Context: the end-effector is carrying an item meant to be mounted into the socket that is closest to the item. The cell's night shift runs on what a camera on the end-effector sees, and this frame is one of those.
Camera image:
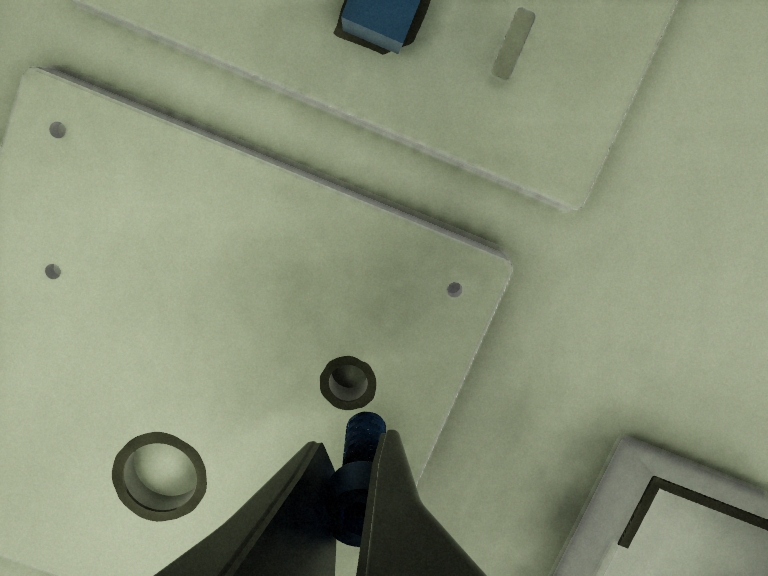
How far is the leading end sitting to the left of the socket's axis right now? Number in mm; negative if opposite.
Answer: -4.7
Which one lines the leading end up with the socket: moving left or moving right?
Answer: Left
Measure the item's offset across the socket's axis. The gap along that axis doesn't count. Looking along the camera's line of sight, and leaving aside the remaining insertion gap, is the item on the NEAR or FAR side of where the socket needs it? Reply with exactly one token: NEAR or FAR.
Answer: FAR
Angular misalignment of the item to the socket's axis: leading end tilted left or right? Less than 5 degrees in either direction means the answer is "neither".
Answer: neither
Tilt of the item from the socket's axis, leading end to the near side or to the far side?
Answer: Near side
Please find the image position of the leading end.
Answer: (366, 426)
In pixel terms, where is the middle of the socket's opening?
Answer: (348, 383)
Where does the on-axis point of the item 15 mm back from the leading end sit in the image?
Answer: (363, 471)
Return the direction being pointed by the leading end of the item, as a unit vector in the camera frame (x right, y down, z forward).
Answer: [0.01, -0.38, 0.92]
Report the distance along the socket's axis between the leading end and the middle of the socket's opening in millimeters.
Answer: 12.2 mm
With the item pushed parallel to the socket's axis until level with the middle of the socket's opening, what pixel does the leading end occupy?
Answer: (367, 405)
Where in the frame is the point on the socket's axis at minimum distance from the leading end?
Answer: (345, 403)
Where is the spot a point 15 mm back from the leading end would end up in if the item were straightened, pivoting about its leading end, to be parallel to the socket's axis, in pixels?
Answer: (364, 458)
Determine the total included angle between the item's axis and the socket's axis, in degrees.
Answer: 11 degrees
